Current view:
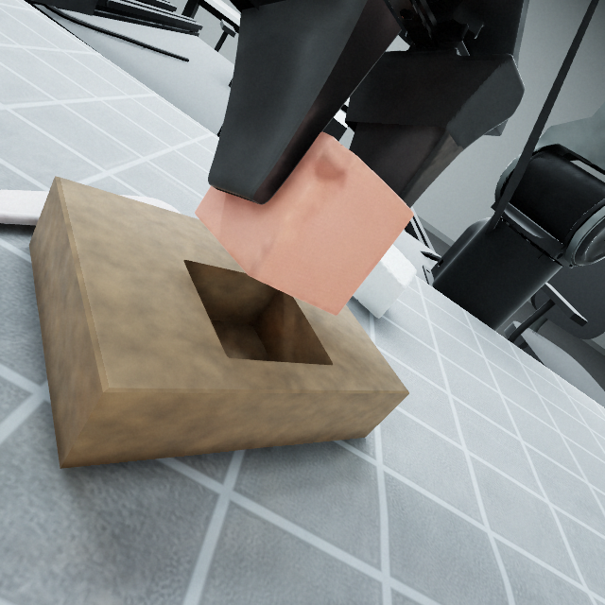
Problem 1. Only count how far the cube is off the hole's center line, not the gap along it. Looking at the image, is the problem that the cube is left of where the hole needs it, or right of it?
It's left of it.

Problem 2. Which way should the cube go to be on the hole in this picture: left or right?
right

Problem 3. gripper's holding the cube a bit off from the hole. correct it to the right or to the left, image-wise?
to the right

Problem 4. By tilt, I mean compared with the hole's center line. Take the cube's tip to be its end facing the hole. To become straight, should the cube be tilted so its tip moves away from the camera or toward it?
It should be tilted so its tip moves away from the camera.

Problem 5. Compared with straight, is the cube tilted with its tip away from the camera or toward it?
It's tilted with its tip toward the camera.

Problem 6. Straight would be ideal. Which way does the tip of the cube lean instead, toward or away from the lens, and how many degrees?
Toward the lens, 14°

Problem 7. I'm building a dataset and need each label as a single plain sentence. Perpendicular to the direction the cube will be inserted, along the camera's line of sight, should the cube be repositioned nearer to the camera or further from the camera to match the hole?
It should be repositioned nearer to the camera.

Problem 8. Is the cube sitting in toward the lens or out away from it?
out

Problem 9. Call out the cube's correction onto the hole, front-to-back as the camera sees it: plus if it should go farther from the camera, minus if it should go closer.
-1 mm
